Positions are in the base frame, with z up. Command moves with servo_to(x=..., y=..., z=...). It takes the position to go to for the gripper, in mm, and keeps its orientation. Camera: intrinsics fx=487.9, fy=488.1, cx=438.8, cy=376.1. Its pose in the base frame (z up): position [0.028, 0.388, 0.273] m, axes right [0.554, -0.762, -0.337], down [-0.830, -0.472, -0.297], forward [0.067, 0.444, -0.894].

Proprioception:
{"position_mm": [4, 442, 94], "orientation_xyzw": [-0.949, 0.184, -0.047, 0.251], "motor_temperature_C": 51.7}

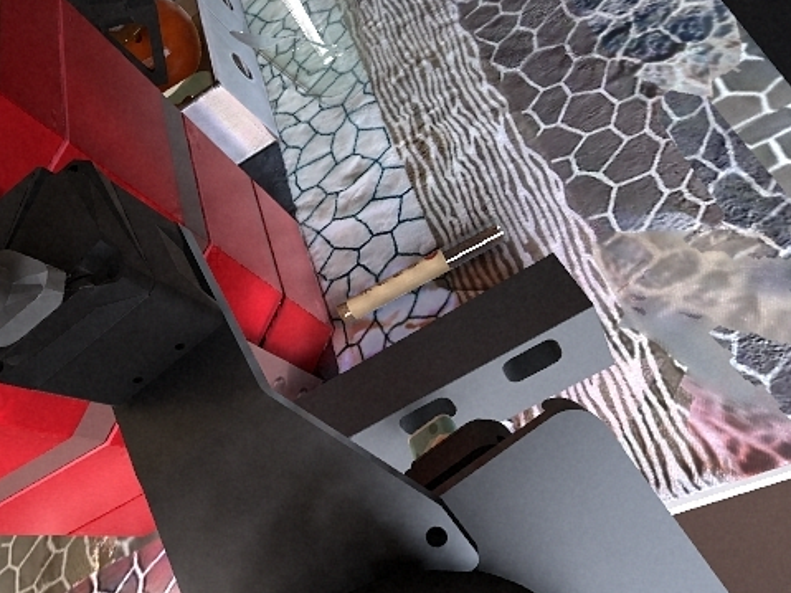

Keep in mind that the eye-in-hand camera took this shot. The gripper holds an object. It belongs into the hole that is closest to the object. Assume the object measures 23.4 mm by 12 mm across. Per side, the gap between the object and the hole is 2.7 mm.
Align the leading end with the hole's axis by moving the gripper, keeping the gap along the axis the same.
servo_to(x=2, y=441, z=89)
